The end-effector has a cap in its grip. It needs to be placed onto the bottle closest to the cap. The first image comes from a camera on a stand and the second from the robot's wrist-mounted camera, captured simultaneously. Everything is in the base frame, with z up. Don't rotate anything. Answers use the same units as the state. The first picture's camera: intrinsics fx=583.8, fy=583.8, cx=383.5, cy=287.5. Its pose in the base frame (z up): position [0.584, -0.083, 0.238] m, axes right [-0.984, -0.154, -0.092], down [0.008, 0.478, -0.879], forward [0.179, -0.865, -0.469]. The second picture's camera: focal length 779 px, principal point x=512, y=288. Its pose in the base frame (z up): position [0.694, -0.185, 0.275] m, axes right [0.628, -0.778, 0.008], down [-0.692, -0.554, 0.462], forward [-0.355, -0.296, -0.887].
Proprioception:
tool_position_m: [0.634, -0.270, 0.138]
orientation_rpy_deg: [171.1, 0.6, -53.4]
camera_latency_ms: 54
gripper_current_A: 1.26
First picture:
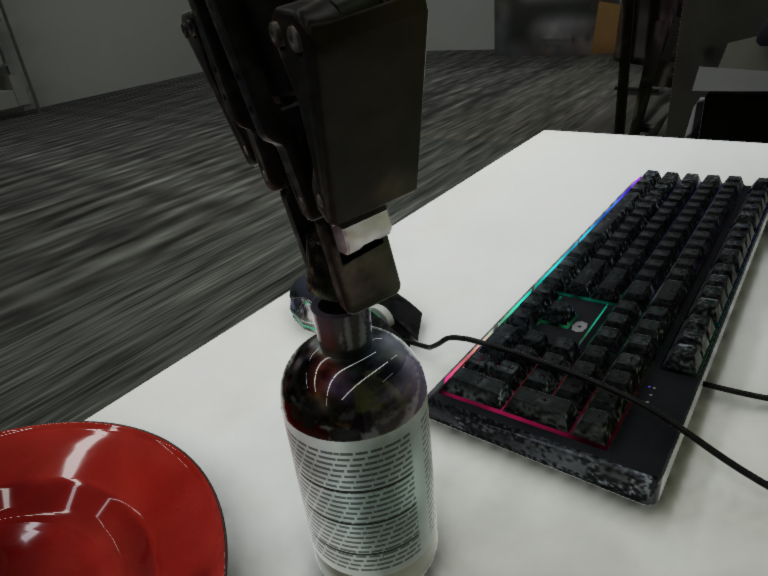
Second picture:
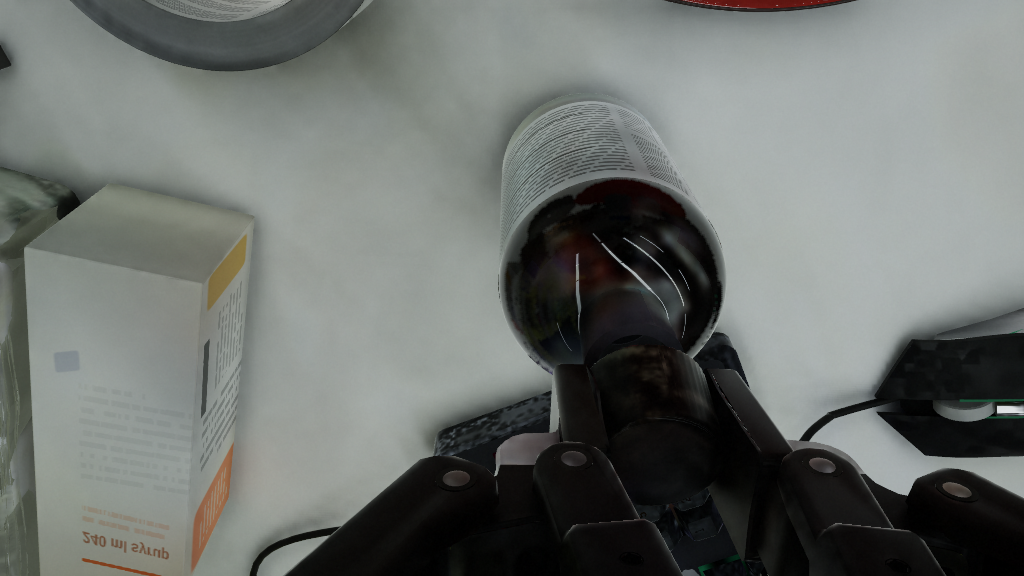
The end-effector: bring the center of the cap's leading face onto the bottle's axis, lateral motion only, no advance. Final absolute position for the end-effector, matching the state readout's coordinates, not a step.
[0.635, -0.268, 0.138]
